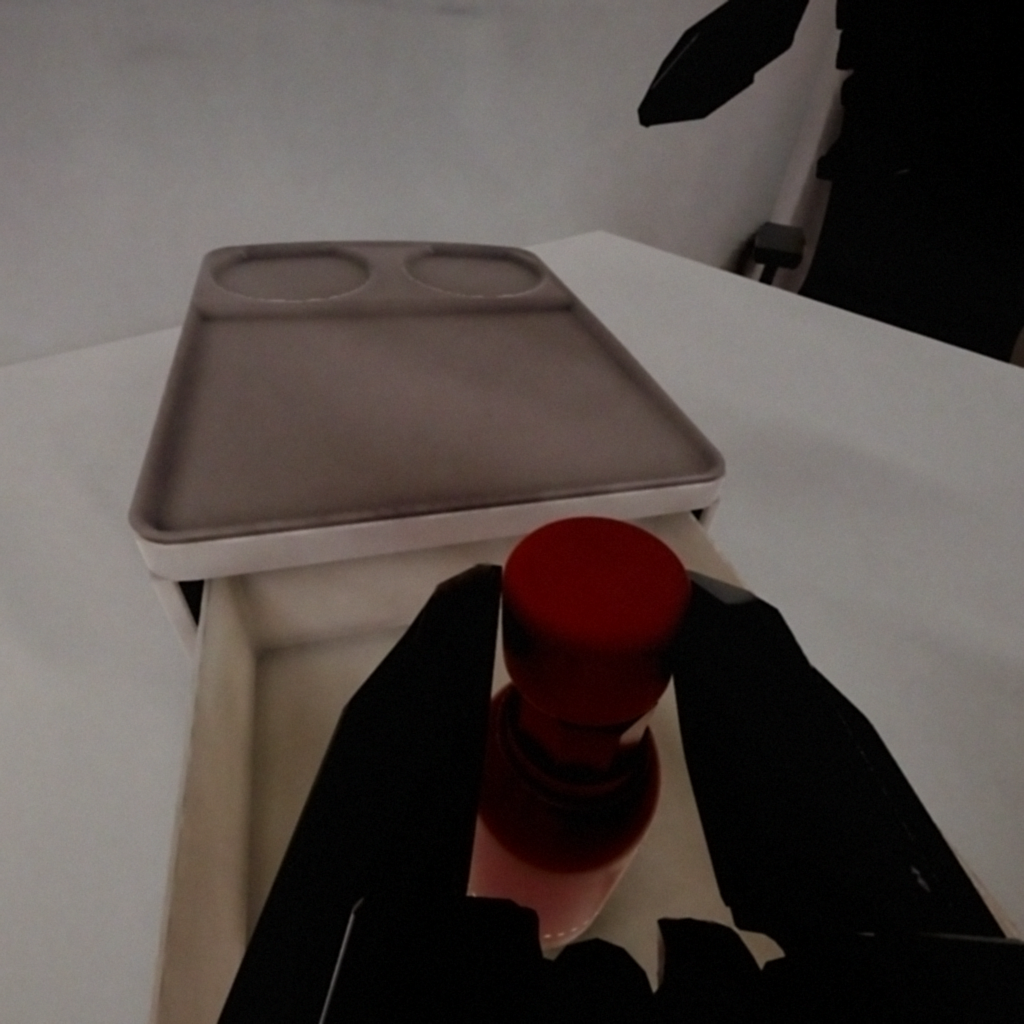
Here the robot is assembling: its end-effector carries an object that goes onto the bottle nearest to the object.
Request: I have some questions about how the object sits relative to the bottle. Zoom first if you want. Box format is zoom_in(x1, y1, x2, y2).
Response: zoom_in(460, 530, 700, 770)
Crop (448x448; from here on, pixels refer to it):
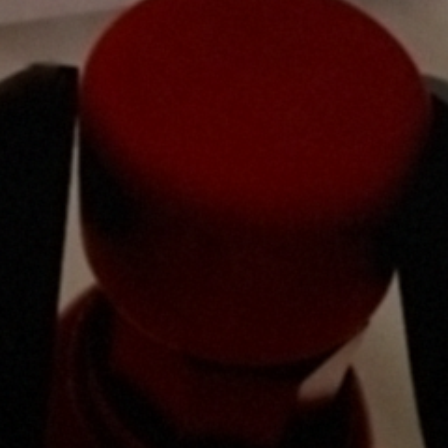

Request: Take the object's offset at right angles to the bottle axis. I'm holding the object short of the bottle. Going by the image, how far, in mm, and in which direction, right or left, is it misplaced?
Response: 2.0 mm, left

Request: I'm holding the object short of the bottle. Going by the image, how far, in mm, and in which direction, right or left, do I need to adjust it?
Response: 2.0 mm, right

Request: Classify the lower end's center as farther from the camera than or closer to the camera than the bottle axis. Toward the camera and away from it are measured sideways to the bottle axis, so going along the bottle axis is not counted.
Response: Farther

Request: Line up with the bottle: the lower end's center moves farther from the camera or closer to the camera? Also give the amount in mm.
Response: Closer, 1.5 mm
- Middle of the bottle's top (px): (246, 261)
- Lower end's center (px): (236, 222)
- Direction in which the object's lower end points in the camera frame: [0.00, 0.77, 0.64]
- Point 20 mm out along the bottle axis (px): (288, 127)
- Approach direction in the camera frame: [-0.09, 0.75, 0.65]
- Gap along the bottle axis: 3.4 mm
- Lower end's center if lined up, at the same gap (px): (252, 241)
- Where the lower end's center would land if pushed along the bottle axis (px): (230, 243)
